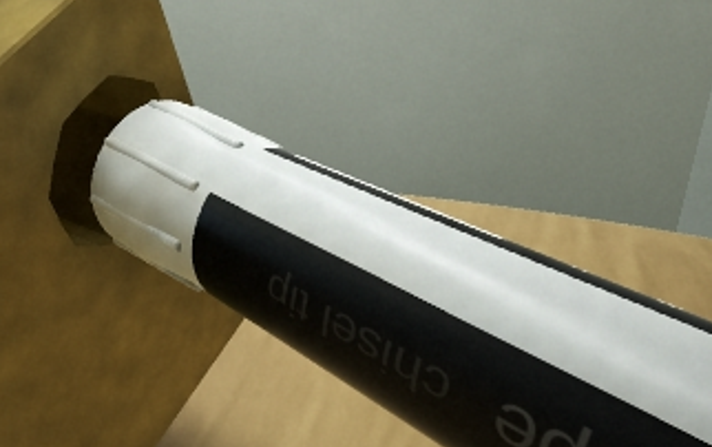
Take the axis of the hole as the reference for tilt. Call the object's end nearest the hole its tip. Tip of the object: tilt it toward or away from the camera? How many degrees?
Toward, 10.2°
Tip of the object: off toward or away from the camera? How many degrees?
Away, 10.2°
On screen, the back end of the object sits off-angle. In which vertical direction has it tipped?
Down
